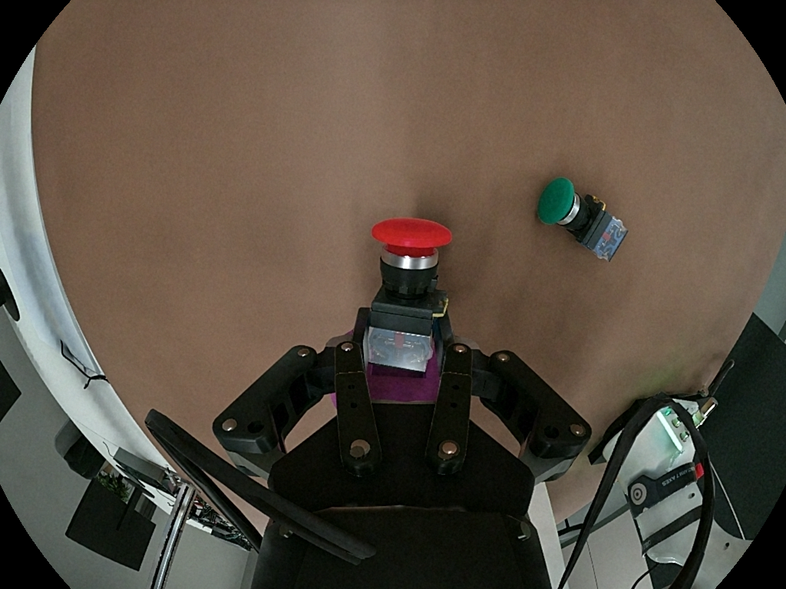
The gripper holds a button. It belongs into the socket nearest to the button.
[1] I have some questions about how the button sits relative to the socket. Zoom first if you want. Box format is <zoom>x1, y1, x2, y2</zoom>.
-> <zoom>260, 150, 620, 510</zoom>
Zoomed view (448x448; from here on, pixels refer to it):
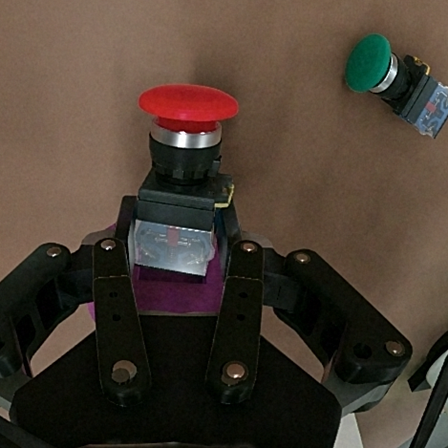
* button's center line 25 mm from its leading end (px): (179, 211)

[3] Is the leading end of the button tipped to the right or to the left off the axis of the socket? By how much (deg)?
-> 1° right
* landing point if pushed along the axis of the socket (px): (170, 297)
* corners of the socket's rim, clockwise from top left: (141, 244), (204, 248), (206, 284), (136, 279)
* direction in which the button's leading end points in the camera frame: [-0.06, 0.89, 0.44]

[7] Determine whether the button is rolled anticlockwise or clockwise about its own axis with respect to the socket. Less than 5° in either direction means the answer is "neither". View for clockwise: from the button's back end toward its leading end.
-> clockwise

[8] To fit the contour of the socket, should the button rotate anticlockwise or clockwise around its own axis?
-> anticlockwise
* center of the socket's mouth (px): (172, 263)

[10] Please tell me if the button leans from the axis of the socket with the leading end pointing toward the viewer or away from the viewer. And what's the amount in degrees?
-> 4° toward

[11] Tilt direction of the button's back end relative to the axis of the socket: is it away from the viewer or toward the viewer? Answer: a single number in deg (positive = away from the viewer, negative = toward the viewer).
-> 4
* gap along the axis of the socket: 30.0 mm
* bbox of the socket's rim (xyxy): [136, 244, 206, 284]

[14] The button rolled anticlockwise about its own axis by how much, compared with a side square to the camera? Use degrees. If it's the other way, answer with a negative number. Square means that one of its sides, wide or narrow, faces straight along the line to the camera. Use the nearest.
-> -7

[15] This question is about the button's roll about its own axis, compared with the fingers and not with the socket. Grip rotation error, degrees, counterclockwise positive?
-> -10°

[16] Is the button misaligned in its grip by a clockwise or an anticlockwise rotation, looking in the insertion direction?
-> Clockwise

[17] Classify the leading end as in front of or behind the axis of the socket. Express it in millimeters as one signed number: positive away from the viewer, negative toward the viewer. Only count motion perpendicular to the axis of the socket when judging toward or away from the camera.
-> -26.5
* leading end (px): (174, 256)
